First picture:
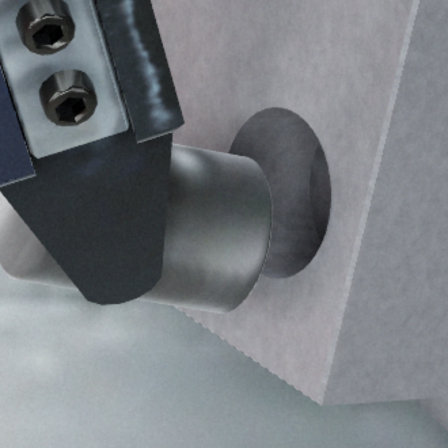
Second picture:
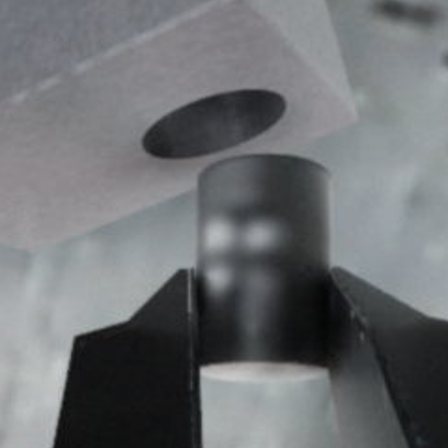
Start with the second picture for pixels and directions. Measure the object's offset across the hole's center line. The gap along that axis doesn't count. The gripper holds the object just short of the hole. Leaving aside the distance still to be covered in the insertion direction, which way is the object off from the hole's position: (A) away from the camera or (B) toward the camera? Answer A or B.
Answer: A

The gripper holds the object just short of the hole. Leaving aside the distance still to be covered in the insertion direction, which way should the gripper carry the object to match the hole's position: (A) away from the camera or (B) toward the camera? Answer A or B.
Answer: B

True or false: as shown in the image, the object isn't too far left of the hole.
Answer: True

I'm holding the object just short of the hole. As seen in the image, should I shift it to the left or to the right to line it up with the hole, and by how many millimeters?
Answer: To the left, 4.4 mm

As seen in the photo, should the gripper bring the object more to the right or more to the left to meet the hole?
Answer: It should bring it more to the left.

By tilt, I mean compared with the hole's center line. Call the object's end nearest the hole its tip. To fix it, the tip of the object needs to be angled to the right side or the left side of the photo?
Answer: It needs to be angled to the left side.
